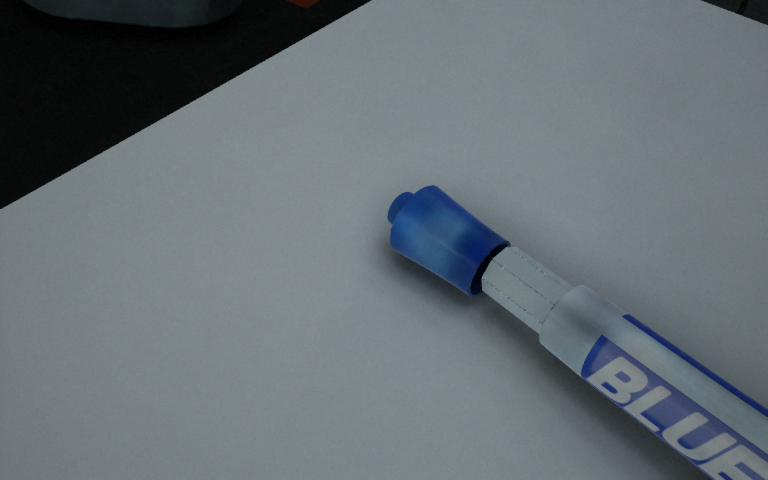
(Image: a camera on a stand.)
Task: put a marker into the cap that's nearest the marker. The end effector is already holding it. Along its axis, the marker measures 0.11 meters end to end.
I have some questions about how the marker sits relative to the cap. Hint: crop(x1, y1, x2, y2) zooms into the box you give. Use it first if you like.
crop(360, 160, 630, 430)
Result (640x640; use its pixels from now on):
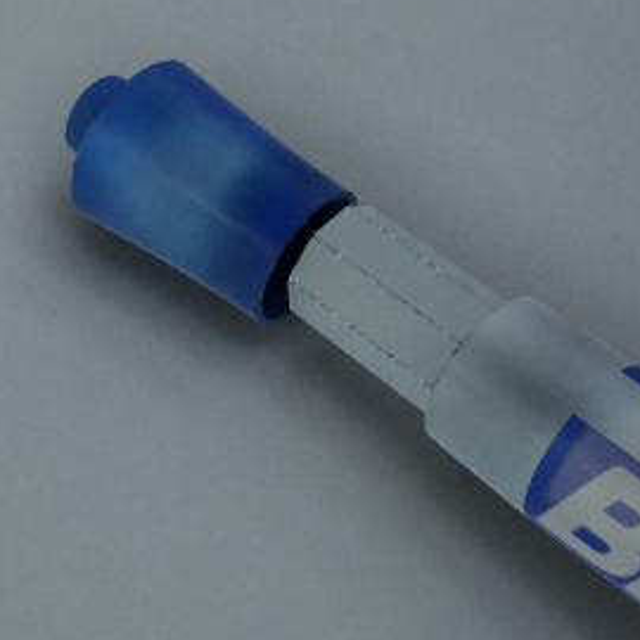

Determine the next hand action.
Tilt the marker's back end 5.9° away from the viewer, pivoting on its leading end. Move the marker 1 mm toward the bottom of the picture. Then guide it straight in.

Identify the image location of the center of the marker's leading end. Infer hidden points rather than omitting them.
[331, 258]

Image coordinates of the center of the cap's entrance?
[307, 259]

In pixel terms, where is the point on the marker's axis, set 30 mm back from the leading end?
[578, 439]

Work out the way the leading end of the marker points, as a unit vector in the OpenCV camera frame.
[-0.66, -0.52, 0.53]

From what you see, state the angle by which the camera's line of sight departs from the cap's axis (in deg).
70.7°

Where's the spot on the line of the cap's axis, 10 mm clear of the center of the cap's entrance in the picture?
[388, 315]

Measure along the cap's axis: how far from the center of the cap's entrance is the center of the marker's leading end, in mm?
2 mm

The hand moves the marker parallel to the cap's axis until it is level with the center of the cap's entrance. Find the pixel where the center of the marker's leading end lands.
[314, 246]

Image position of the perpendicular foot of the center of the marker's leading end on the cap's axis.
[324, 270]
